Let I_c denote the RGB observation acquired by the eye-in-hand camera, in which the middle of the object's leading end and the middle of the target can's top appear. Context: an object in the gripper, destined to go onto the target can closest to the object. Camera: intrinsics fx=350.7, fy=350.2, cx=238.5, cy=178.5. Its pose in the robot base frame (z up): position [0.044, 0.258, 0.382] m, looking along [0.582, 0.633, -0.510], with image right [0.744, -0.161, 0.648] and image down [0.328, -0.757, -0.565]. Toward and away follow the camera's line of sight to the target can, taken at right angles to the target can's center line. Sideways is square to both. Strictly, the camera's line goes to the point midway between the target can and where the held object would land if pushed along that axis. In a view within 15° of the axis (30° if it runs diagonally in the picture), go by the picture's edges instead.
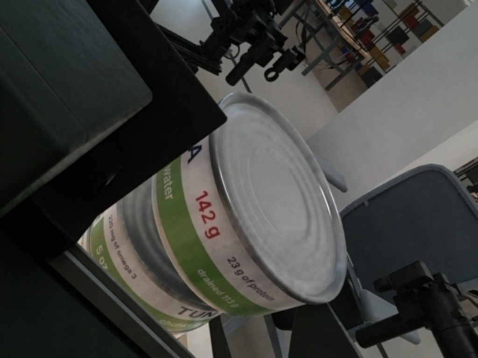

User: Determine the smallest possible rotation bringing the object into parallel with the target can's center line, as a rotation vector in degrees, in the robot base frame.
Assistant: [-8, -8, 0]
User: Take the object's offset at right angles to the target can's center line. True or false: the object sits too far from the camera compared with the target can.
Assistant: False
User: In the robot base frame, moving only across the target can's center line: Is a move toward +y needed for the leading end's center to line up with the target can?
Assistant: Yes
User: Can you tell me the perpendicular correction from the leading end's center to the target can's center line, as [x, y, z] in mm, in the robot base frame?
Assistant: [2.7, 11.1, 0.0]
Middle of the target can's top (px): [201, 222]
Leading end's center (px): [224, 219]
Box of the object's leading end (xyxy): [149, 137, 278, 316]
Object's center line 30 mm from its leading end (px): [280, 193]
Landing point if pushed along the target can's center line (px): [198, 240]
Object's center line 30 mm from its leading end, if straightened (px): [272, 181]
